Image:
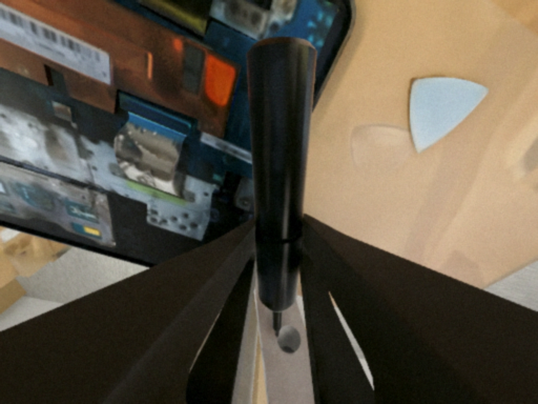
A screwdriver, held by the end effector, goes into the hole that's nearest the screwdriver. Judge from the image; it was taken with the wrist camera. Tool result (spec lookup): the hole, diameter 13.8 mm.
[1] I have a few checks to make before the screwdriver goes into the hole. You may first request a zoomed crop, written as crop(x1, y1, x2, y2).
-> crop(220, 280, 330, 390)
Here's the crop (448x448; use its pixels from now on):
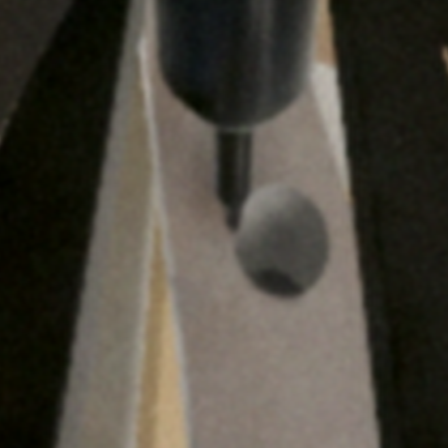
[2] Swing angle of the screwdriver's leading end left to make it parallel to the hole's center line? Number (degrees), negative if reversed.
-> 1
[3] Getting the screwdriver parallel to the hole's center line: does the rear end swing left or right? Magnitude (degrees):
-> 1° right
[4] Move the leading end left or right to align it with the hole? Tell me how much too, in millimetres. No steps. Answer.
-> 6.8 mm right
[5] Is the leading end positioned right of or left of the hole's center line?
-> Left
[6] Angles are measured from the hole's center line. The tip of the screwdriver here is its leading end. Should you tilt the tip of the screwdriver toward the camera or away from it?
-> away
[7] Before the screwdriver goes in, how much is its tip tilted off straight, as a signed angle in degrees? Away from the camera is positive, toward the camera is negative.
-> -7°
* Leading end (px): (232, 230)
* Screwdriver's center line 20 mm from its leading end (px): (234, 141)
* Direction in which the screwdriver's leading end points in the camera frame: [0.01, 0.90, 0.44]
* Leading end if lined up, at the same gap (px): (281, 231)
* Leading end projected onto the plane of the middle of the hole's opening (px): (232, 236)
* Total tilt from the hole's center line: 7°
